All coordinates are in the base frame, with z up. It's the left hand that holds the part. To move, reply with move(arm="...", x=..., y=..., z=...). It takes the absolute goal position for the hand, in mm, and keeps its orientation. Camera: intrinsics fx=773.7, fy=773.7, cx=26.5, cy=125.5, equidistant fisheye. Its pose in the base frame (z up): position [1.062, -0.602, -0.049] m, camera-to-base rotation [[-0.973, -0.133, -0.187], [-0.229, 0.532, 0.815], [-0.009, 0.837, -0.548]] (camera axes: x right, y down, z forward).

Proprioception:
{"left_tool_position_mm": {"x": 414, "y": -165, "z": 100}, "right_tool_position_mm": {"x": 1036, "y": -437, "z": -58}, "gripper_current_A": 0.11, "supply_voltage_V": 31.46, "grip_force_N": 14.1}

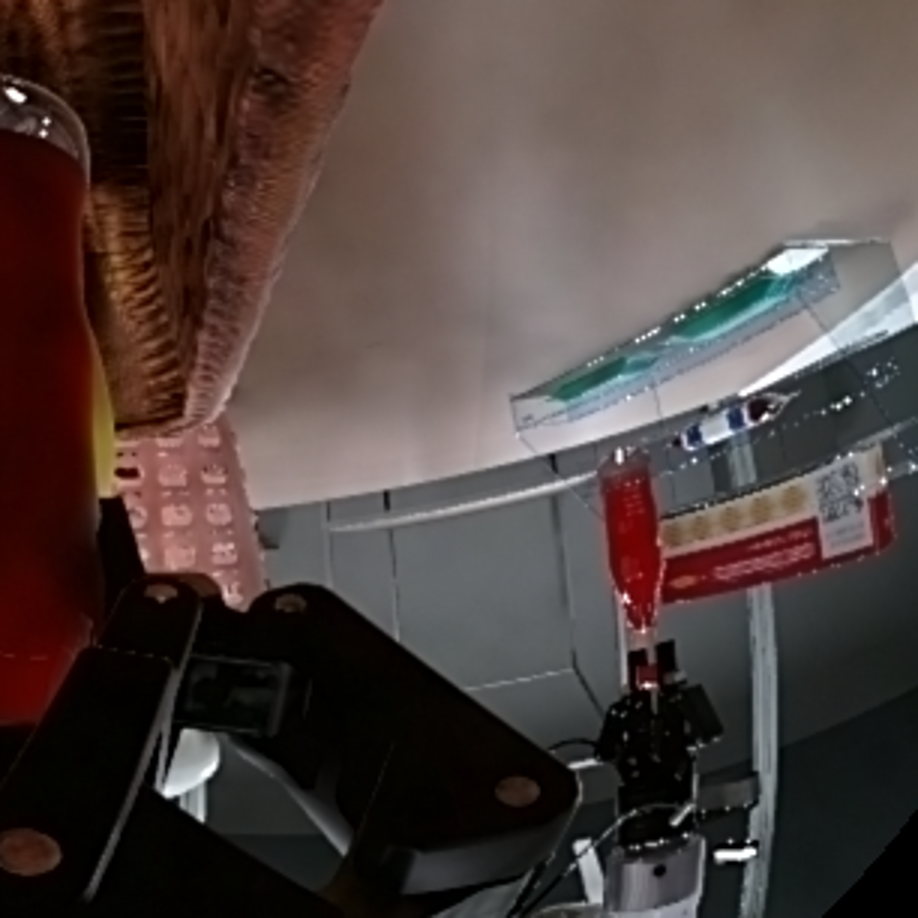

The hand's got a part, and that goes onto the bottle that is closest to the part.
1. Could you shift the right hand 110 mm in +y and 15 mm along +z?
move(arm="right", x=1036, y=-327, z=-43)
